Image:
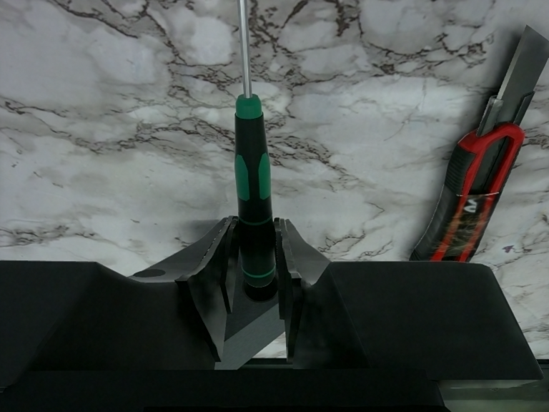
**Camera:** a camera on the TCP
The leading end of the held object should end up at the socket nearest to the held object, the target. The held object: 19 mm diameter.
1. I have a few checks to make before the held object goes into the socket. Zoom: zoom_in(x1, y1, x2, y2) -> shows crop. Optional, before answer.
zoom_in(160, 190, 310, 340)
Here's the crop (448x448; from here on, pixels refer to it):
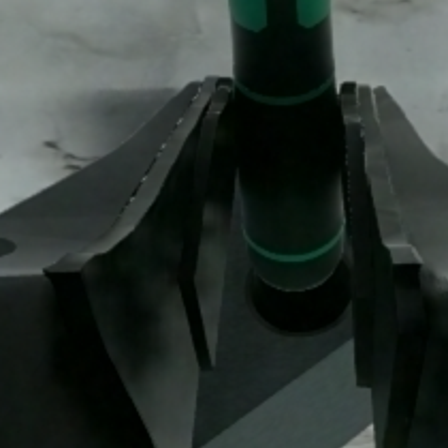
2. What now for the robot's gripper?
Shift the held object 1 mm right and 2 mm toward the camera. Then slide it straight in.
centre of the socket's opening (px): (301, 286)
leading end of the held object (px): (296, 257)
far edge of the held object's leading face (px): (293, 223)
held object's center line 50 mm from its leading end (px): (283, 60)
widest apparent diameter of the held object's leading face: 87 px
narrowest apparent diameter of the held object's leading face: 71 px
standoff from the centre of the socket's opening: 6 mm
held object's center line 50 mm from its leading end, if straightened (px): (281, 62)
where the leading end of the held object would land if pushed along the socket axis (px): (297, 277)
